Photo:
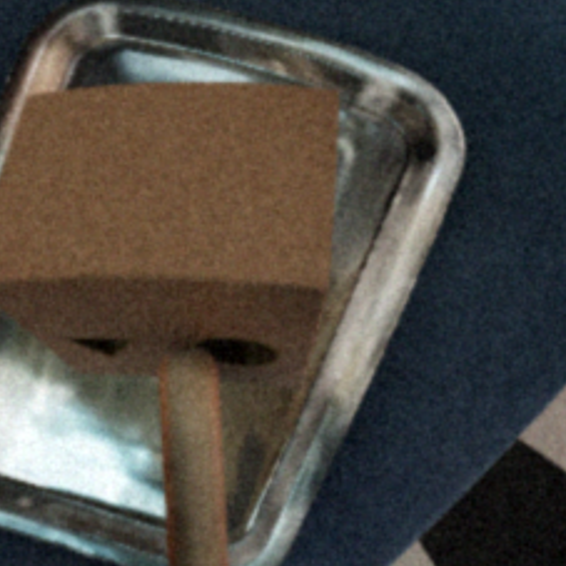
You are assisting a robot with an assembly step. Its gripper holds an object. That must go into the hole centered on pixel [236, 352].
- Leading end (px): [187, 351]
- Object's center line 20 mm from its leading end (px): [190, 422]
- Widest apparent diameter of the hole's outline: 81 px
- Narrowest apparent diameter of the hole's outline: 25 px
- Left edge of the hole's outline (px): [195, 347]
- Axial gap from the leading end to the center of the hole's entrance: 1.6 mm
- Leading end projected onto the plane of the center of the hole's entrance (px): [187, 346]
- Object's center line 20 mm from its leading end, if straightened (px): [178, 422]

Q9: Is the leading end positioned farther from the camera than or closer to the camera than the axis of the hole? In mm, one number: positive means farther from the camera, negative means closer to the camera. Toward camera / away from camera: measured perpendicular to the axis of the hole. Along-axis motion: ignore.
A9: -0.6

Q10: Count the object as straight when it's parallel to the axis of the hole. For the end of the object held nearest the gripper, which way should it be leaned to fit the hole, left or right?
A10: left
